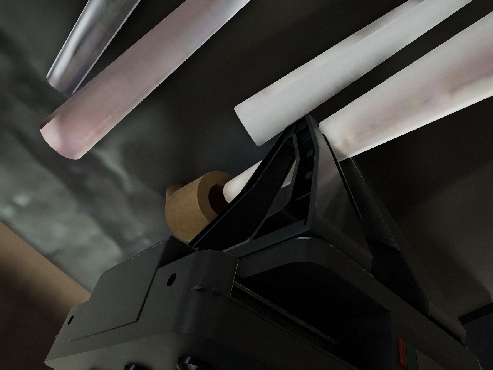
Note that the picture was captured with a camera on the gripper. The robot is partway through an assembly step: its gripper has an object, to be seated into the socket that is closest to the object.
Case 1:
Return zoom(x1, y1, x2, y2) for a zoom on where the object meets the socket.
zoom(180, 140, 280, 240)
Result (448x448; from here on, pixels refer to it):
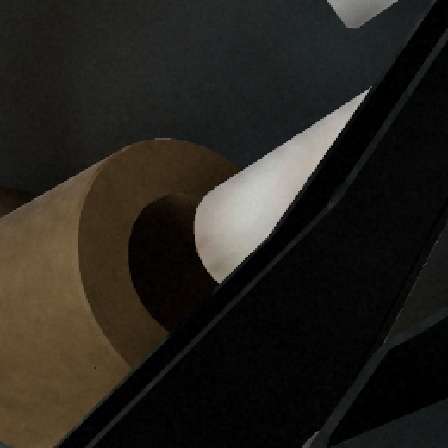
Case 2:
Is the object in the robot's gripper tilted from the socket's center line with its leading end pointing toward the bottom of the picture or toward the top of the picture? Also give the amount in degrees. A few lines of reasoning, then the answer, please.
Leading end at (237,244)
10 mm back along its center line: (294,213)
If it were straight, that would be at (293,218)
The difference has a component of 4.2 px toward the top of the picture
At about 9.37 px/mm, that's 4.2 / 9.37 = 0.4 mm
Its back end leans asin(0.4 / 10) = 2° that way, so its leading end points toward the bottom of the picture
Answer: Down, 2°
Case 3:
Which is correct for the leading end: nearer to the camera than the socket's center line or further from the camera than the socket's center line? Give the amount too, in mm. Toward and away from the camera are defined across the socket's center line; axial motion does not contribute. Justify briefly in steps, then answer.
Leading end at (237,244), socket at (192,267)
Gap along the axis ≈ 2.5 mm
Pushed straight in, it lands at (224,250)
Its miss has a component of 35.5 px further from the camera
Scale that way ≈ 6.91 px/mm
Offset = 35.5 / 6.91 = 5.1 mm
Answer: Further, 5.1 mm
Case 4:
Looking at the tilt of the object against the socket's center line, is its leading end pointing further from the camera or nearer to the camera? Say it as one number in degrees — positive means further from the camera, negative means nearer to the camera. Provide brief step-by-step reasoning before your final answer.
If it were straight, the object would be seen about 41° from end-on
It's seen about 44° from end-on
Its back end leans 44 - 41 = 3° further from the camera, so its leading end points nearer to the camera
Answer: -3
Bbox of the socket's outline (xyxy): [127, 193, 254, 342]
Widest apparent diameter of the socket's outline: 155 px
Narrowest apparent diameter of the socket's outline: 120 px
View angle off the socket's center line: 39°
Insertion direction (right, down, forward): [-0.62, 0.29, 0.72]
